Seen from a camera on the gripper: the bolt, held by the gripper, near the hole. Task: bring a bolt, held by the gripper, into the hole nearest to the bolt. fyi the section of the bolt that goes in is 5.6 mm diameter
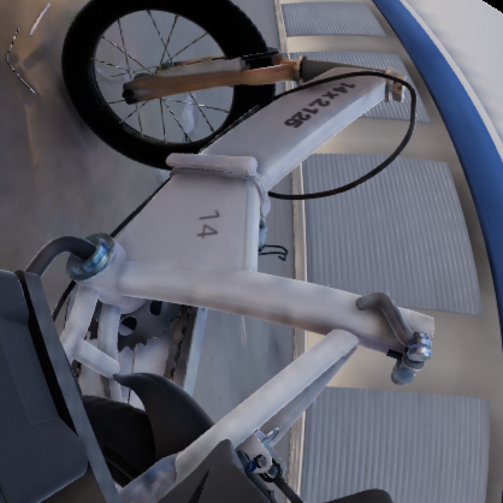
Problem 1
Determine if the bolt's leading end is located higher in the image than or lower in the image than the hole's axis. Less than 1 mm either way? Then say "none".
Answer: Lower
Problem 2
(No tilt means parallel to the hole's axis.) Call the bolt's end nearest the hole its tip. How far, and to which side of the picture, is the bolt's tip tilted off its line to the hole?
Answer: 10° to the right
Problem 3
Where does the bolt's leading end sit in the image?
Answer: [251, 466]
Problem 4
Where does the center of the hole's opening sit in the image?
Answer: [259, 461]
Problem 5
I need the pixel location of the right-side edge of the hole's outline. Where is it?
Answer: [266, 461]
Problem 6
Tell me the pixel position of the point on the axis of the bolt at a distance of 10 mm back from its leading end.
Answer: [244, 464]
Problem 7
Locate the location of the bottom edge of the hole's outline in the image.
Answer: [259, 468]
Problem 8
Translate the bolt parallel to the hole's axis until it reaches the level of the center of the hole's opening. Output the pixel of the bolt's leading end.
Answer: [252, 466]
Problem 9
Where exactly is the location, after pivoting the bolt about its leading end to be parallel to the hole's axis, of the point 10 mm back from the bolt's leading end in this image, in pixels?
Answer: [247, 465]
